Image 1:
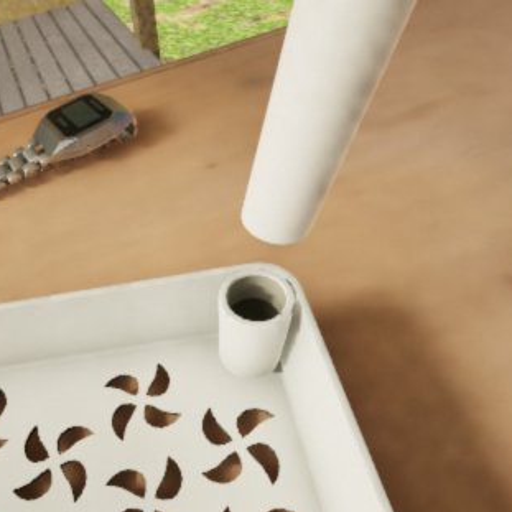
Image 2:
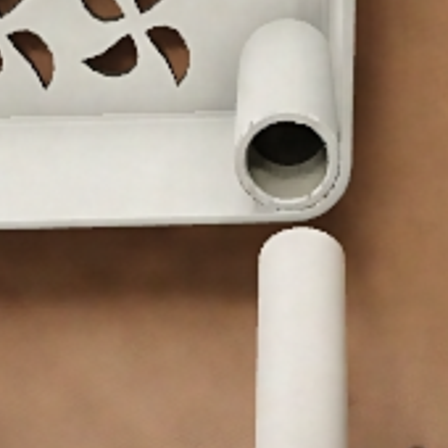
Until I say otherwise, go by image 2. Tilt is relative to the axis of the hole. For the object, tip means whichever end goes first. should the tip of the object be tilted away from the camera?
yes

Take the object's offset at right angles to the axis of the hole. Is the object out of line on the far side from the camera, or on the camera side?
On the far side from the camera, 2.2 mm.

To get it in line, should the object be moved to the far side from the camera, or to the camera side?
To the camera side, 2.2 mm.

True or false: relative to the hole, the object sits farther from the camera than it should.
True

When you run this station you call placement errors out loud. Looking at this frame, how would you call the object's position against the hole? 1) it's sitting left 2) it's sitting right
2

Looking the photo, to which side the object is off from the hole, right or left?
Right

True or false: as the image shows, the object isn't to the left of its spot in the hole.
True
